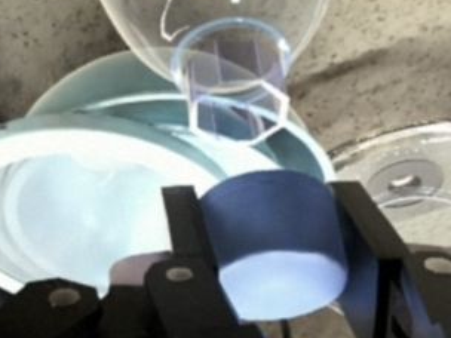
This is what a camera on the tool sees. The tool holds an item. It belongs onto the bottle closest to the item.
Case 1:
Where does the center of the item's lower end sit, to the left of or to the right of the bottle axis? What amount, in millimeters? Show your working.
Leading end at (262, 211), bottle at (238, 114)
Gap along the axis ≈ 30.4 mm
Pushed straight on, it lands at (245, 108)
Its miss has a component of 7.4 px to the right
Scale that way ≈ 4.21 px/mm
Offset = 7.4 / 4.21 = 1.8 mm
=> right, 1.8 mm

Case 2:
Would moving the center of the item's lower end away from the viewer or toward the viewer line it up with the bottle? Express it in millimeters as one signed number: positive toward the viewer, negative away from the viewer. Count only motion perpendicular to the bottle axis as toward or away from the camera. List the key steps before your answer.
Leading end at (262, 211), bottle at (238, 114)
Gap along the axis ≈ 30.4 mm
Pushed straight on, it lands at (245, 108)
Its miss has a component of 4.5 px toward the viewer
Scale that way ≈ 2.81 px/mm
Offset = 4.5 / 2.81 = 1.6 mm
=> -1.6

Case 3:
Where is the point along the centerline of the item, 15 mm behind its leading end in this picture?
(272, 272)

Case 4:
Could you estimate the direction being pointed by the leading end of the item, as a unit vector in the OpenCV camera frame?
[-0.02, -0.77, 0.63]
